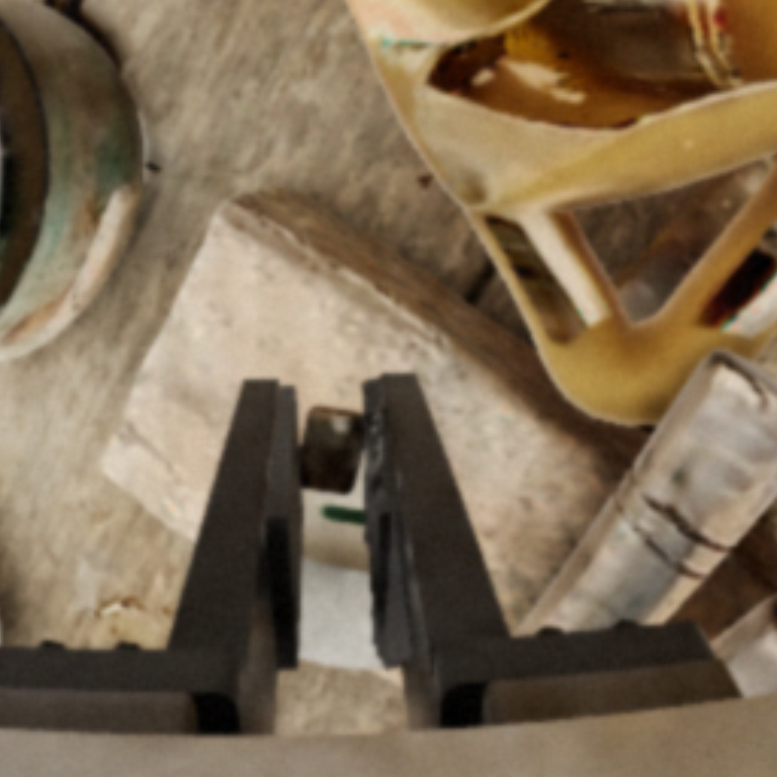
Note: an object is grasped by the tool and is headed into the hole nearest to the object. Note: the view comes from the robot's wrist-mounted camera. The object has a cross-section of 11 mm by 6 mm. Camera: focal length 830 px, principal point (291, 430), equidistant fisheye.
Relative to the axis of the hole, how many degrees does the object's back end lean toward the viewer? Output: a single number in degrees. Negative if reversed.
+10.9
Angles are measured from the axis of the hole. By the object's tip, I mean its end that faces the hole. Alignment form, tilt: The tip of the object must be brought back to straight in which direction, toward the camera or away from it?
The tip must be brought back 10.9° toward the camera.
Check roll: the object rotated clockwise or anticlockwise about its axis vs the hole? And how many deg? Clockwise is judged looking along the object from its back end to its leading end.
1.4° anticlockwise
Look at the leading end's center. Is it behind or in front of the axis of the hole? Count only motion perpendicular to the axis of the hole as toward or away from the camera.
In front
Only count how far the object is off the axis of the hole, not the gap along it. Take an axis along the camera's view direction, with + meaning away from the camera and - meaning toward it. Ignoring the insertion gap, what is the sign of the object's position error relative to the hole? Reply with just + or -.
-
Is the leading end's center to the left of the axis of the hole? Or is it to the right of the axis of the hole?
Left
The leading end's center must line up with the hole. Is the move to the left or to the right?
Right
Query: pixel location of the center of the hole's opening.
(353, 515)
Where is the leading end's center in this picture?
(323, 487)
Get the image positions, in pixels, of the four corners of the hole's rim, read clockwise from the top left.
(323, 504), (380, 513), (383, 527), (323, 518)
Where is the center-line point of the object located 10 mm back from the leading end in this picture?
(333, 441)
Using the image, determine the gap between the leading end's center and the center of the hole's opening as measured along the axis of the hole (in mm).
12.2
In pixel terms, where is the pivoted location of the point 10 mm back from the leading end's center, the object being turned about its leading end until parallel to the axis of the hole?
(333, 437)
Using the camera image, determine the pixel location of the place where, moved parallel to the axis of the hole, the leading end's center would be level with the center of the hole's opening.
(312, 546)
